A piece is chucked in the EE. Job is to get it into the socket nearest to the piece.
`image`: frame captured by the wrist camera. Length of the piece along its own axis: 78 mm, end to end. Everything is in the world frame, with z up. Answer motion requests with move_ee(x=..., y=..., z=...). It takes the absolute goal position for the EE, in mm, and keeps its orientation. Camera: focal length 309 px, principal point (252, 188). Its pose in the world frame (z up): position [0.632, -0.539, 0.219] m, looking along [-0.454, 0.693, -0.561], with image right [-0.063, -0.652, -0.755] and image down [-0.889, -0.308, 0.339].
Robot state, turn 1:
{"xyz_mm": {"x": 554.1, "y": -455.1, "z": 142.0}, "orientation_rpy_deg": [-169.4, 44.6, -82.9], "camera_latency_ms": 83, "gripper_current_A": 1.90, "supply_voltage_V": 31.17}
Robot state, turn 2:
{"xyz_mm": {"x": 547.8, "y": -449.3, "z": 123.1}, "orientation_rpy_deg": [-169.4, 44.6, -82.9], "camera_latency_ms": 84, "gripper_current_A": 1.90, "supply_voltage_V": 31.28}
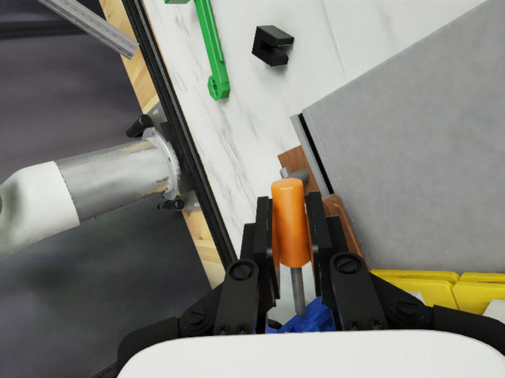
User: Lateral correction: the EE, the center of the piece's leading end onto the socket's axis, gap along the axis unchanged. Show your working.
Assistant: Now at {"x": 547.8, "y": -449.3, "z": 123.1}
Move by {"x": -0.3, "y": 0.6, "z": 6.0}
x: 547.8 - 0.3 = 547.5
y: -449.3 + 0.6 = -448.7
z: 123.1 + 6.0 = 129.1
Answer: move_ee(x=547.5, y=-448.7, z=129.1)
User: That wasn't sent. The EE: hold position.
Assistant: move_ee(x=547.8, y=-449.3, z=123.1)
